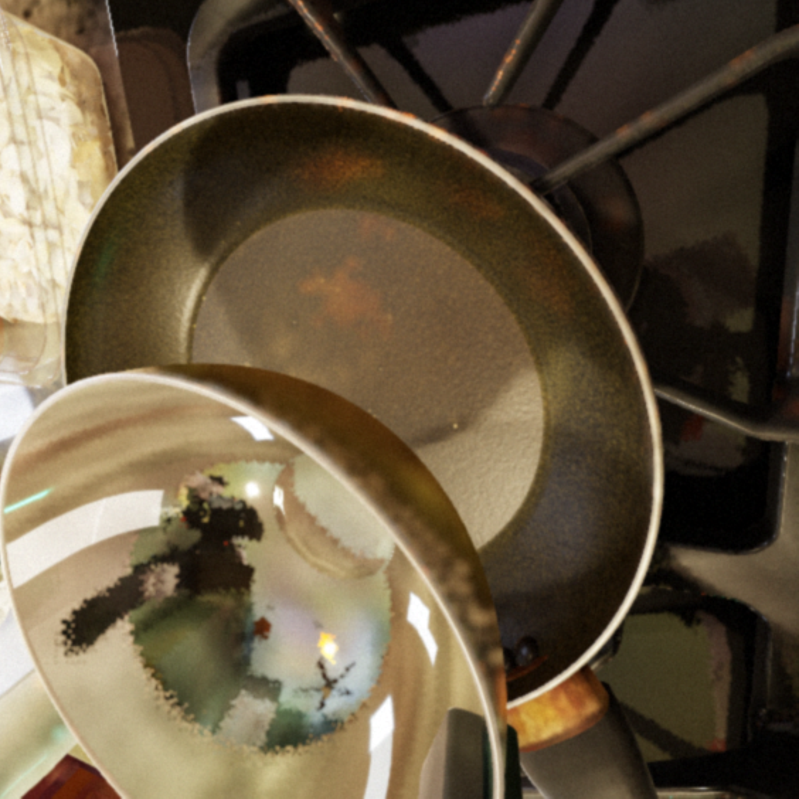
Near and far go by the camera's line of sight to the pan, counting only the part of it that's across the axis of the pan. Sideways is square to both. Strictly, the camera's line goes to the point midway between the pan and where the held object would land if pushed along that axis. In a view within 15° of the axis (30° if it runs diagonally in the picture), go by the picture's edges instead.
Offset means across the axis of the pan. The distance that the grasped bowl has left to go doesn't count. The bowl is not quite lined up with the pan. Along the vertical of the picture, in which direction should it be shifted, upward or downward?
Upward

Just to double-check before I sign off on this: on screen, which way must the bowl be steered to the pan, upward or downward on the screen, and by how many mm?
Upward, 23.2 mm

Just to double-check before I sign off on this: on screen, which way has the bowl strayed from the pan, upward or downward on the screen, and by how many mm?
Downward, 23.2 mm

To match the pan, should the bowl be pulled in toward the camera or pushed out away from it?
Pushed out
